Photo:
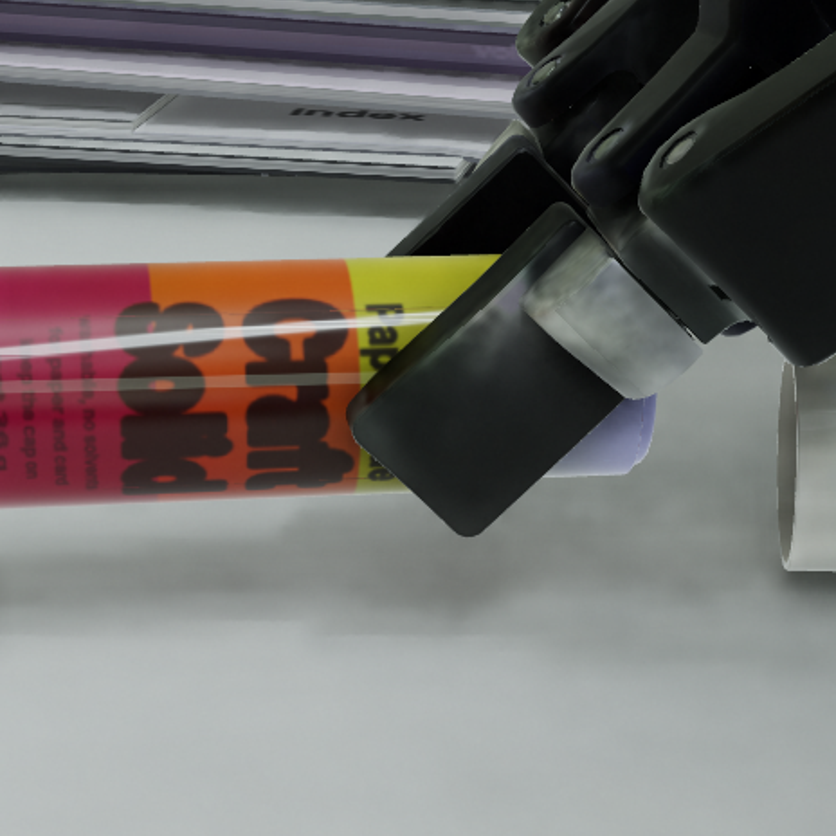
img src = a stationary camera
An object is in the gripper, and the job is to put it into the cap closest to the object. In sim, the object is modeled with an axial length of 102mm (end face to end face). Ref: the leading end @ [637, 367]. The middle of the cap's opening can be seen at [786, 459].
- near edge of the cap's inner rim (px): [796, 461]
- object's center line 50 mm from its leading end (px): [239, 380]
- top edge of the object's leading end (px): [634, 270]
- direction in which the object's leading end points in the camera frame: [0.98, -0.05, 0.19]
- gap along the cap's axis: 19.8 mm
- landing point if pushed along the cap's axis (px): [793, 368]
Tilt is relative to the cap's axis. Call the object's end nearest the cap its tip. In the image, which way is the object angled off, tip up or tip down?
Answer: Tip up
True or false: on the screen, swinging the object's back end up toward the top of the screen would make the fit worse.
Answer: False
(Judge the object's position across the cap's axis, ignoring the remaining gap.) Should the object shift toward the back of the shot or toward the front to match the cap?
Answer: Toward the back
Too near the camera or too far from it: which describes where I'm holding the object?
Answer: Too near the camera.
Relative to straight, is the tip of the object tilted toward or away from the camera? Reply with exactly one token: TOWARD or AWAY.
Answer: AWAY
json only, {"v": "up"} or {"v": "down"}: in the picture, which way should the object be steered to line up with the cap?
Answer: {"v": "down"}
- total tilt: 11°
